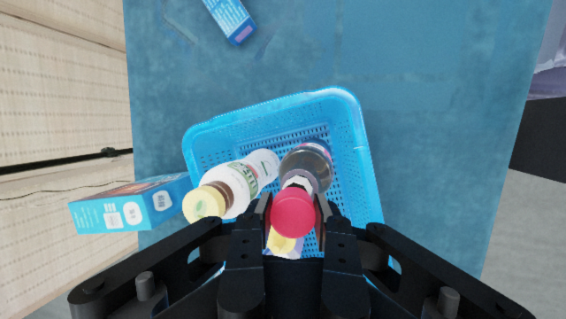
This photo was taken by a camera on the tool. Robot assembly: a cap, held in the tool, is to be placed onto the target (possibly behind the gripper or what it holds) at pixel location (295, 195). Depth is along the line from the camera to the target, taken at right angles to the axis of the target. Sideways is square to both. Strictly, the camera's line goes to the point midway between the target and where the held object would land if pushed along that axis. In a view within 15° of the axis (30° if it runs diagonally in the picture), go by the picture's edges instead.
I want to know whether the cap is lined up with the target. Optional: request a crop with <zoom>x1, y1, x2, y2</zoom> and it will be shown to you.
<zoom>240, 160, 340, 260</zoom>
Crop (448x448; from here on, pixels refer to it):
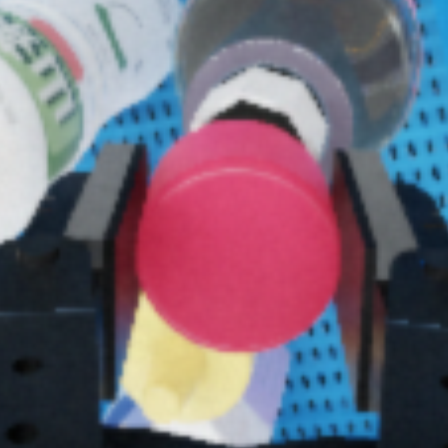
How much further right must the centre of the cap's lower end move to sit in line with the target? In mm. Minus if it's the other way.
-1.5
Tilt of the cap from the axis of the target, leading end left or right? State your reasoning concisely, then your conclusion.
Leading end at (238, 208)
20 mm back along its center line: (238, 261)
If it were straight, that would be at (216, 260)
The difference has a component of 20.3 px right
At about 6.98 px/mm, that's 20.3 / 6.98 = 2.9 mm
Its tail end leans asin(2.9 / 20) = 8° that way, so its leading end points left
So: left
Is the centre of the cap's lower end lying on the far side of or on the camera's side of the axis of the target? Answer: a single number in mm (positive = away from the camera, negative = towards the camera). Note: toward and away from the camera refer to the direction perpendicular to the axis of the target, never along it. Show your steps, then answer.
Leading end at (238, 208), target at (249, 159)
Gap along the axis ≈ 14.0 mm
Pushed straight on, it lands at (250, 178)
Its miss has a component of 17.1 px away from the camera
Scale that way ≈ 5.32 px/mm
Offset = 17.1 / 5.32 = 3.2 mm
So: 3.2
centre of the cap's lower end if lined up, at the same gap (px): (237, 188)
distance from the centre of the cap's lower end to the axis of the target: 3.5 mm
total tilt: 9°
